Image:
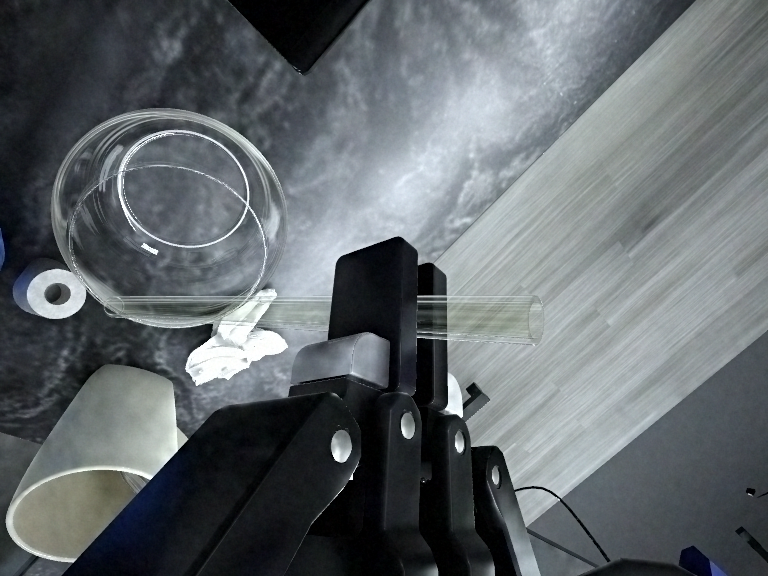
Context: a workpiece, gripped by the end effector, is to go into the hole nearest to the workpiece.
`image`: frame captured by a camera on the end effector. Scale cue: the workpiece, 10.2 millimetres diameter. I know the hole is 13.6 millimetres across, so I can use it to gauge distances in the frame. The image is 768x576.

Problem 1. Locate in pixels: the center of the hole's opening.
(57, 294)
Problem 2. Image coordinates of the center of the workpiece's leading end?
(113, 306)
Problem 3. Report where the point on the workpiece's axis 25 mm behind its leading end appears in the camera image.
(136, 307)
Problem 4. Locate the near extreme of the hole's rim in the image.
(44, 291)
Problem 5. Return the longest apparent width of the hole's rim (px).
27
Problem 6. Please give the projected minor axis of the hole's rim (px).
22
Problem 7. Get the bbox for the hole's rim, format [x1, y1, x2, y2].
[44, 282, 70, 305]
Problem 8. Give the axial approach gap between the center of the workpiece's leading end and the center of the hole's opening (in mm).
84
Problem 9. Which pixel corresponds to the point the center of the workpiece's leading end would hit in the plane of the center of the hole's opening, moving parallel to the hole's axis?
(58, 296)
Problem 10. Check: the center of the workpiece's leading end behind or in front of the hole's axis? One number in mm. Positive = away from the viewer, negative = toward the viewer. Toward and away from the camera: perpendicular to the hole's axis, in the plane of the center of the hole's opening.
+1
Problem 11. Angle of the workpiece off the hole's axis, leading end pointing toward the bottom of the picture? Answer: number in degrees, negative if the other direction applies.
+4
